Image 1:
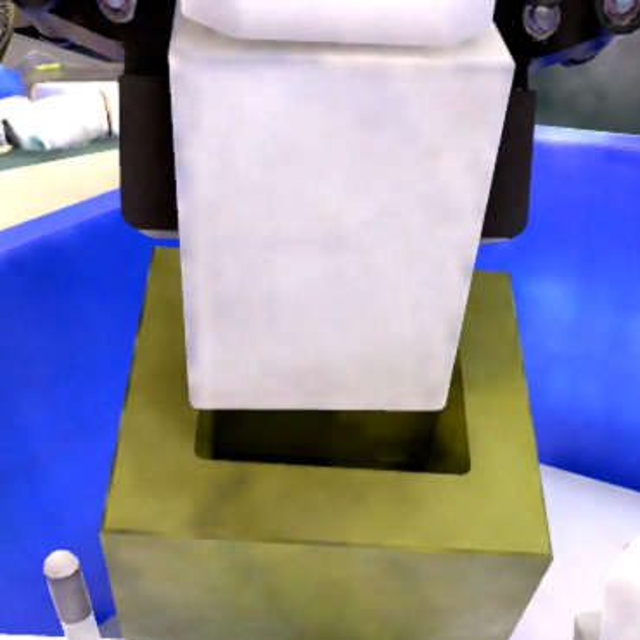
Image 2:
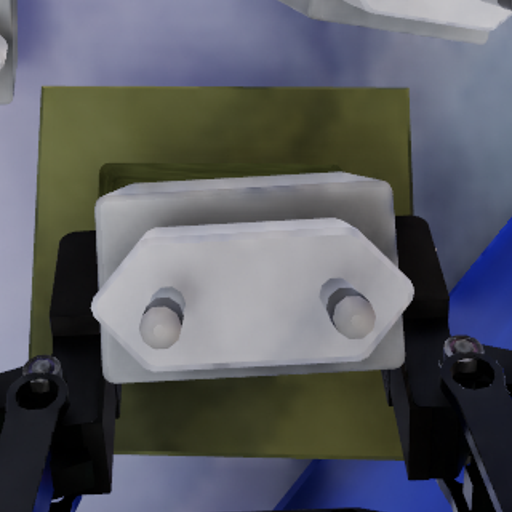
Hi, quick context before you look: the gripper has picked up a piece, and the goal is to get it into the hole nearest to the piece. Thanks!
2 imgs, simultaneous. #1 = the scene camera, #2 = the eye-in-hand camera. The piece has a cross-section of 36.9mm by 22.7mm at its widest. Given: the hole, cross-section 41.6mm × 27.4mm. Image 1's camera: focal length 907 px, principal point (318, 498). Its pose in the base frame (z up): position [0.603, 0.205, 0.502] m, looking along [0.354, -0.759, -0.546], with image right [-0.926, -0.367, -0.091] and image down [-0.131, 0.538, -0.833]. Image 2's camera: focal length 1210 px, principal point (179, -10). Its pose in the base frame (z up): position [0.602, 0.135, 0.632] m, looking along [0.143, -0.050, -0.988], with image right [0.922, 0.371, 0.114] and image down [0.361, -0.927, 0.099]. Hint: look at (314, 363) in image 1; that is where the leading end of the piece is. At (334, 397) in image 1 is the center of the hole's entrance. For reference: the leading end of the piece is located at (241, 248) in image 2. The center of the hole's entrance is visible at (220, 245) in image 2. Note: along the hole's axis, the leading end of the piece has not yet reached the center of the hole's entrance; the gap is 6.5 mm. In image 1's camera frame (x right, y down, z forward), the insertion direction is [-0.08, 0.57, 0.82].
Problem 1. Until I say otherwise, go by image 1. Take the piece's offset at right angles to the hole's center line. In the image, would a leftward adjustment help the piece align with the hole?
No
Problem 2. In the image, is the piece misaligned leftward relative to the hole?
Yes
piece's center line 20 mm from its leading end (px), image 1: (322, 246)
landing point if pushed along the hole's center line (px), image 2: (241, 250)
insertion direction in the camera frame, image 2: [0.05, 0.27, 0.96]
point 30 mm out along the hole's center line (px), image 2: (216, 230)
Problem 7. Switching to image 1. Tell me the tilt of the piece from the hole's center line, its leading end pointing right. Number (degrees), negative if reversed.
2
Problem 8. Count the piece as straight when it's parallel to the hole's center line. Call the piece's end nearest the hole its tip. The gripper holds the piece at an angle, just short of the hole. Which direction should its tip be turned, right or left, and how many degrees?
Left, 2 degrees
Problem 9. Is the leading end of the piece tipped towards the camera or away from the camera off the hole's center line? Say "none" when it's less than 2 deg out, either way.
towards
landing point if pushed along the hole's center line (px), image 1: (311, 392)
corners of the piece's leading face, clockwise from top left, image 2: (124, 183), (349, 171), (360, 313), (131, 326)
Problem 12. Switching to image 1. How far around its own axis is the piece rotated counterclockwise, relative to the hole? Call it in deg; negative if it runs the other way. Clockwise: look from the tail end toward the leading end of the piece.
4
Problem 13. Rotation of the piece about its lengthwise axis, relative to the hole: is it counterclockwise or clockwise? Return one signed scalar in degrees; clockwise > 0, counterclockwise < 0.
-4
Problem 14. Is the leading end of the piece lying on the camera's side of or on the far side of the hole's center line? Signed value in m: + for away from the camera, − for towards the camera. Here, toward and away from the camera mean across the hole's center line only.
0.0006
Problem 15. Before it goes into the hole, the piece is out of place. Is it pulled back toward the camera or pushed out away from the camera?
Pushed out
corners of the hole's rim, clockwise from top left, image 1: (209, 326), (459, 343), (471, 475), (192, 458)
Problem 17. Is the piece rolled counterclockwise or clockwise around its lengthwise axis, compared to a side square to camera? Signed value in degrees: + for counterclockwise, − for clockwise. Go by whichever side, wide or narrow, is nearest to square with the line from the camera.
5
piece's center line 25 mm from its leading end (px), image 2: (244, 263)
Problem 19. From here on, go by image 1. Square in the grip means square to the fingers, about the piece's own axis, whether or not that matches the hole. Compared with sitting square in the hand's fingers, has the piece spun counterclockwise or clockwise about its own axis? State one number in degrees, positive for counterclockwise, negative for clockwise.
0
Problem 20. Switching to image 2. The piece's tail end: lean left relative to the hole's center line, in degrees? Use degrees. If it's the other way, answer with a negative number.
-1
